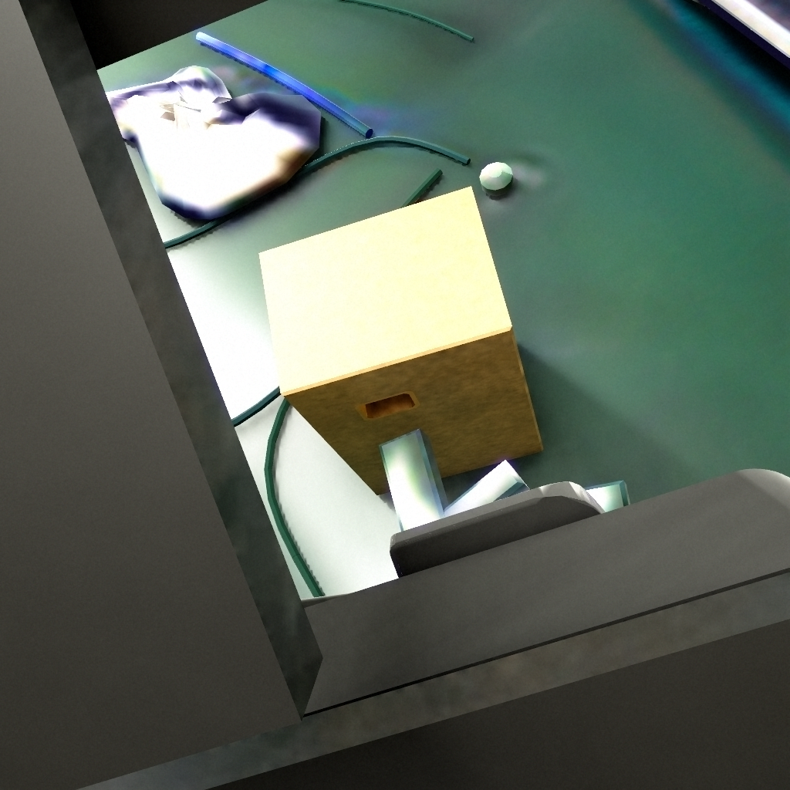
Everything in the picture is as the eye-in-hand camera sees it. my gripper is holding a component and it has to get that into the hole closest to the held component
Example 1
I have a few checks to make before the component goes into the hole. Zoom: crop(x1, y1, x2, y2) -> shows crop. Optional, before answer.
crop(290, 330, 510, 550)
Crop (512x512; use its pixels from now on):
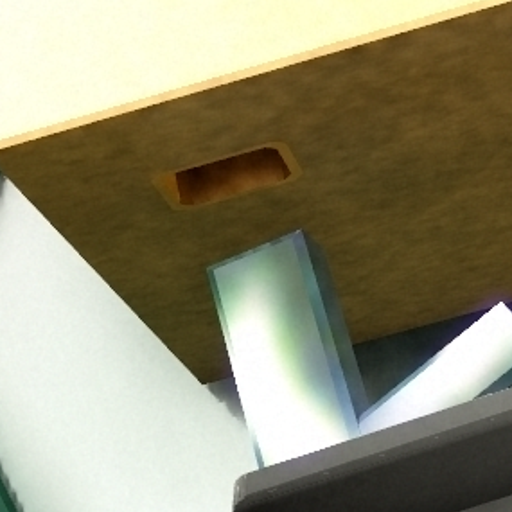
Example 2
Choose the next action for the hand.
Twist the component 9° clockwise, as seen from its rear end. Move the component 1.7 mm left and 0.5 mm to the near side. Then push it straight in.
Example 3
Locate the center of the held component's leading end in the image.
x=265, y=255
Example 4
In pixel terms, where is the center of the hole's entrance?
x=228, y=177
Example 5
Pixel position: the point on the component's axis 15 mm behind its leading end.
x=300, y=418
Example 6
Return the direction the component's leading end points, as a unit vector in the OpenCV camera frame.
[-0.19, -0.88, 0.44]
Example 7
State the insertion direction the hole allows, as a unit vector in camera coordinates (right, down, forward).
[-0.19, -0.89, 0.42]
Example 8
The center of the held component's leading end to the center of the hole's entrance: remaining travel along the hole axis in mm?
7.7 mm
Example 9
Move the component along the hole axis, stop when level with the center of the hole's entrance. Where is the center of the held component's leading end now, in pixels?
x=247, y=175
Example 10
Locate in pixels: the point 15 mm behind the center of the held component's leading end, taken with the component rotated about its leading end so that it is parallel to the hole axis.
x=300, y=420
